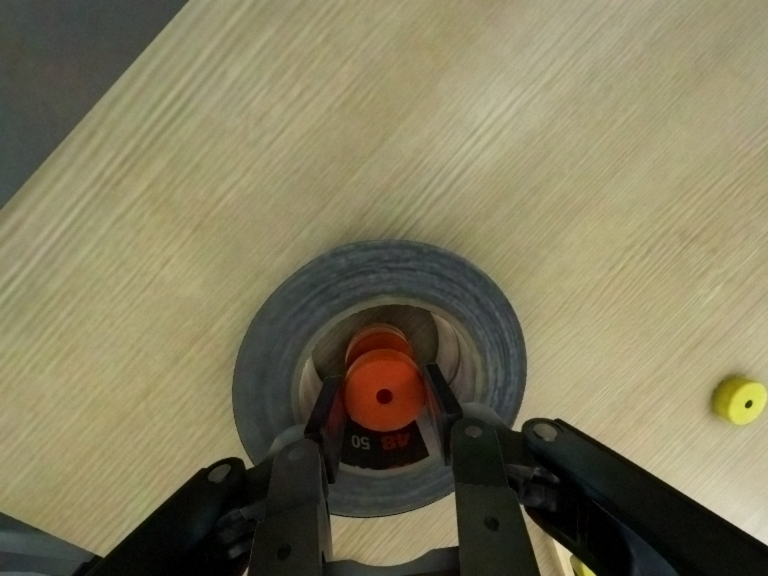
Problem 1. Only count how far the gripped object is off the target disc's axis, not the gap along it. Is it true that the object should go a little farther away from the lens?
No
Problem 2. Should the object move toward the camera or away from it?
toward
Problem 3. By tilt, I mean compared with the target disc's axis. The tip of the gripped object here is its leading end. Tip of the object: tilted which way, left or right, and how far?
8° to the right
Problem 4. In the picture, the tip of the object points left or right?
right
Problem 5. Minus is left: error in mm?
-1.3 mm
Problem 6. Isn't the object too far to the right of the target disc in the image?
No
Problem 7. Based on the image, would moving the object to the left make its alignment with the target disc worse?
Yes
